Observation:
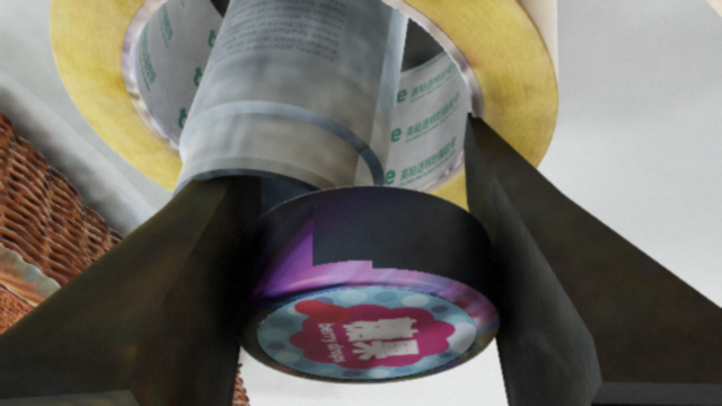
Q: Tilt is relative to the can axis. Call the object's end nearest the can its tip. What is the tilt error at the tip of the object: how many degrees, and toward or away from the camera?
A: 3.1° away from the camera

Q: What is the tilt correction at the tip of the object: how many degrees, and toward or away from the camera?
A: 3.1° toward the camera

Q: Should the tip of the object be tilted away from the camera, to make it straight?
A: No

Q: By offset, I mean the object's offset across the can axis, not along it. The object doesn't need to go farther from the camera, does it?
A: Yes, it does.

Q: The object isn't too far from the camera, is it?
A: No, it isn't.

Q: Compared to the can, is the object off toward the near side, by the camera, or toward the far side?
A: Toward the near side, 4 mm.

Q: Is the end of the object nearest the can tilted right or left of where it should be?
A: left

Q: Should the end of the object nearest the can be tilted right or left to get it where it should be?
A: right

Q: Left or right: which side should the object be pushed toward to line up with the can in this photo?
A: left

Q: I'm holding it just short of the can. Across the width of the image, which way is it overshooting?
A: To the right.
